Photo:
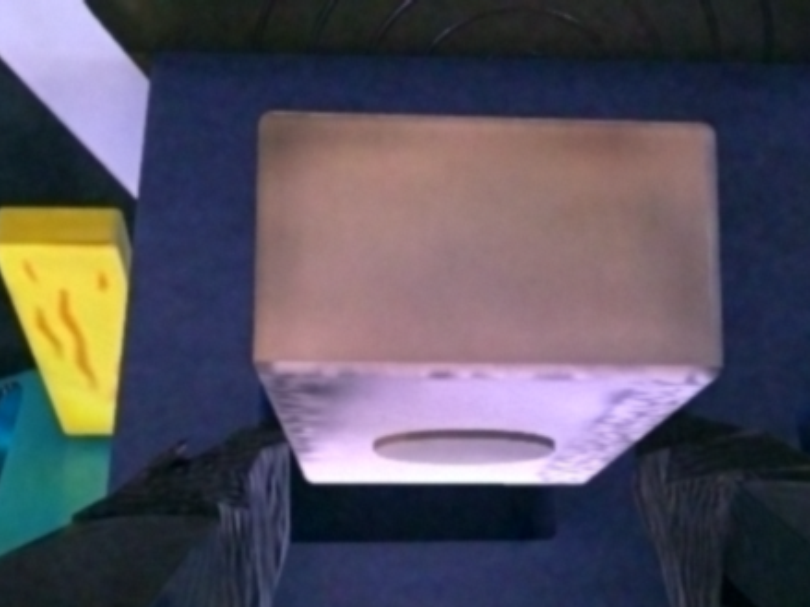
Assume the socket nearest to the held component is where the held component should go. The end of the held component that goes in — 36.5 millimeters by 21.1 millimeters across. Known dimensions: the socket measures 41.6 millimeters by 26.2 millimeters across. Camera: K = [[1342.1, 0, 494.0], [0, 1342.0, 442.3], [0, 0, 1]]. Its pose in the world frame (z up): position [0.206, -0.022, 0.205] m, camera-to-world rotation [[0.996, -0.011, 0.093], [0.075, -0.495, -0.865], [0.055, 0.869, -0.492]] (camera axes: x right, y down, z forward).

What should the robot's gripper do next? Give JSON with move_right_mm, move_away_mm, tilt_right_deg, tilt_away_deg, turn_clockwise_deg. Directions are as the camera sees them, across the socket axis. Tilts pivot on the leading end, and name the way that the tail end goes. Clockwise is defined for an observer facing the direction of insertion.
{"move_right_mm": -5.3, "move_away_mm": 1.5, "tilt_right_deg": -1, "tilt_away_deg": 21, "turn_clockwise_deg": -1}
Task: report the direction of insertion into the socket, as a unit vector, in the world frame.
[0.00, -1.00, 0.00]
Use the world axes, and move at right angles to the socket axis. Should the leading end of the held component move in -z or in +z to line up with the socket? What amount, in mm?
1.9 mm -z
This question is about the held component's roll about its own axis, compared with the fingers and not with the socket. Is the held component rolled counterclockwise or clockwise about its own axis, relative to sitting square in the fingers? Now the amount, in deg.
1.2° clockwise
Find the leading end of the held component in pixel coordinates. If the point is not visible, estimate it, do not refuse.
[447, 403]
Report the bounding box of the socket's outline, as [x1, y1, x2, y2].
[252, 379, 557, 543]
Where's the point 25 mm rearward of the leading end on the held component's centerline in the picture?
[458, 364]
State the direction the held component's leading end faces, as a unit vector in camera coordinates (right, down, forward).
[-0.08, 0.15, 0.99]
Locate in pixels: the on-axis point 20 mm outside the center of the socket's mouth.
[407, 382]
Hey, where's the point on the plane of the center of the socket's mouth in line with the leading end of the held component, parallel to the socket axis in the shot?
[441, 469]
